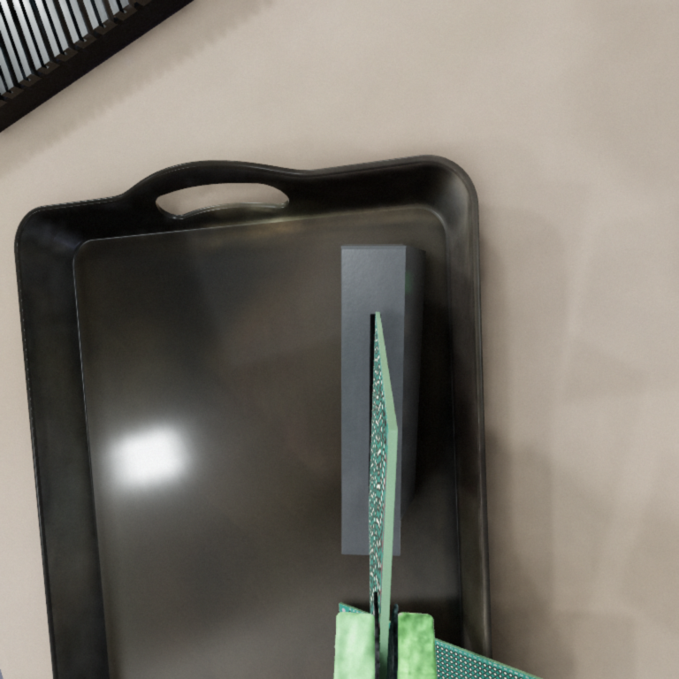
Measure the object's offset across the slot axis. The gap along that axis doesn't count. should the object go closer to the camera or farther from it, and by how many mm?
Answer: farther from the camera, 4.3 mm
